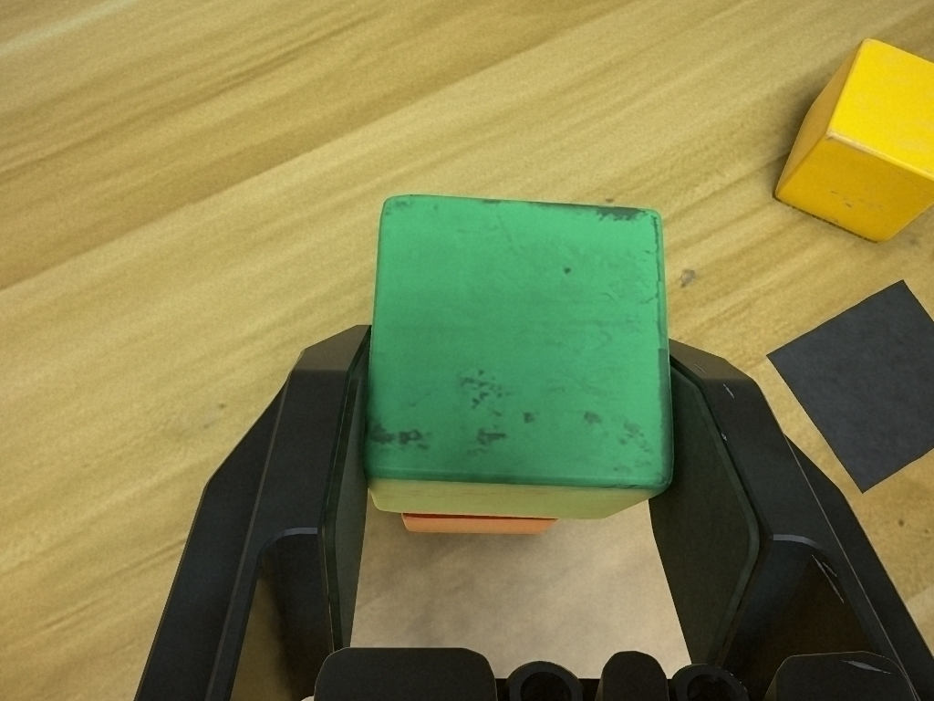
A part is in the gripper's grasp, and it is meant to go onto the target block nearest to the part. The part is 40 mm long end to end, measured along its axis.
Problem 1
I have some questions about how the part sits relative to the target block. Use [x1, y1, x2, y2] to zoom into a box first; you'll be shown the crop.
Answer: [160, 180, 640, 660]
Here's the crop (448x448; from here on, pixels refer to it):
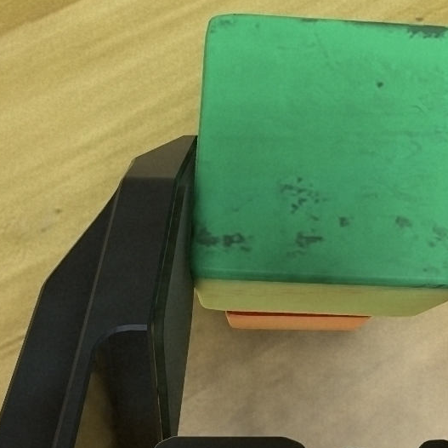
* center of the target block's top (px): (301, 241)
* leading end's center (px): (311, 209)
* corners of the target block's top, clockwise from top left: (229, 169), (372, 172), (376, 317), (224, 315)
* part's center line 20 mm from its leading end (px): (322, 181)
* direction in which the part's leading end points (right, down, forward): [-0.06, 0.30, 0.95]
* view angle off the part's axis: 15°
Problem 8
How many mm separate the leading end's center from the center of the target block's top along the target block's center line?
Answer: Can't tell exactly from nearly end-on: roughly 48 to 69 mm. A look from the side would settle it.
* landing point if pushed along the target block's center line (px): (294, 262)
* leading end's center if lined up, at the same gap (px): (319, 180)
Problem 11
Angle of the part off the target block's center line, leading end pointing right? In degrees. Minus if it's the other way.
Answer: -1
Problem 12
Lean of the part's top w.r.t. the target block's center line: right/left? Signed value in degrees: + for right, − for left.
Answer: 1
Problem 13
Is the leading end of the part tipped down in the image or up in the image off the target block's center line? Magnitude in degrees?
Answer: 0°
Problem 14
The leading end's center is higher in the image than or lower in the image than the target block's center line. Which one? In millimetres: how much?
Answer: 5.9 mm lower
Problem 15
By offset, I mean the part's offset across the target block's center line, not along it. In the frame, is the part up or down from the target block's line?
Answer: It's down from the line in the frame.
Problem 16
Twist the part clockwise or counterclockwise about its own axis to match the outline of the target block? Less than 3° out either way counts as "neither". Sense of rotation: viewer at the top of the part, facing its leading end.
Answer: neither
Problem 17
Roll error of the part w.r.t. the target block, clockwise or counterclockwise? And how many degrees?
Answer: 1° clockwise
